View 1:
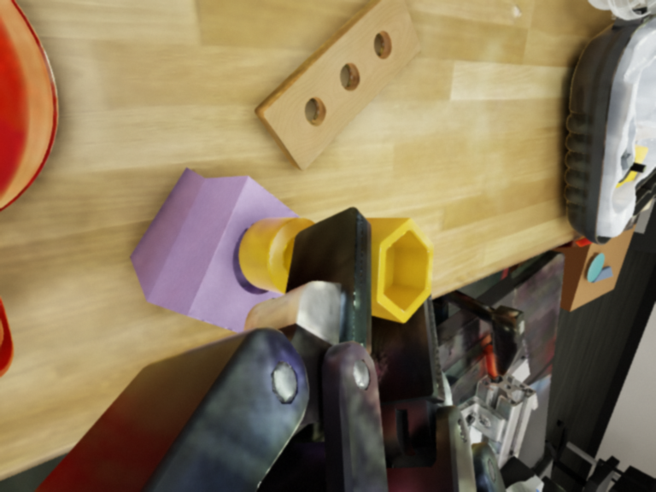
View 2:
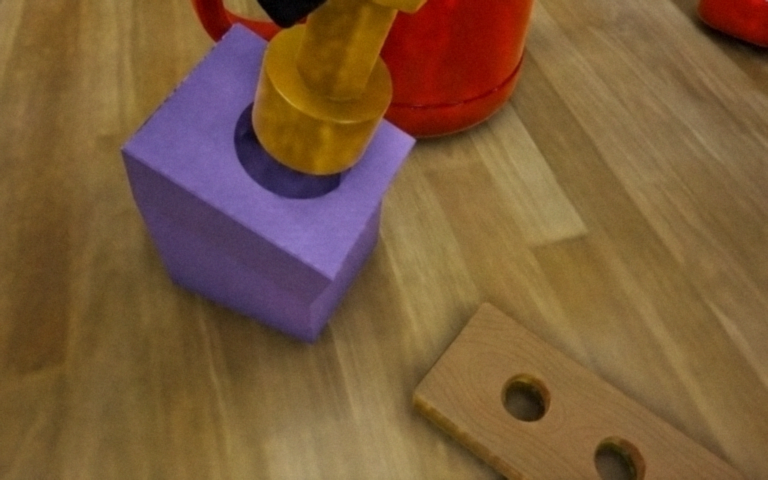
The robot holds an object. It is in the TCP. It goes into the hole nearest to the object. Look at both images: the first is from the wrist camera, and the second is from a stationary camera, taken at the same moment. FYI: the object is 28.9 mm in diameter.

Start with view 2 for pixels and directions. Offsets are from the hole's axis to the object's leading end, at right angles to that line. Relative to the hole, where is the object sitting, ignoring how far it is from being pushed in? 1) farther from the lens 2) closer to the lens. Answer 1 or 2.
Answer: 1
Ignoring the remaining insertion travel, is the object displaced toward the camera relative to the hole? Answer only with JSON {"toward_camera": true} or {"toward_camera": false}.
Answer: {"toward_camera": false}
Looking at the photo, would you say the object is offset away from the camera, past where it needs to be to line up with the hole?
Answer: Yes
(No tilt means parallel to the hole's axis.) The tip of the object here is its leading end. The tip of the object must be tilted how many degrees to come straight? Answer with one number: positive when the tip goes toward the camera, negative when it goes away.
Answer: -9°
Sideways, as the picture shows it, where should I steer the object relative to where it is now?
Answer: Further left
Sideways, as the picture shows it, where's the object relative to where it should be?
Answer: Too far right
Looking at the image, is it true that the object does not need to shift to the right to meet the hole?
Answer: Yes
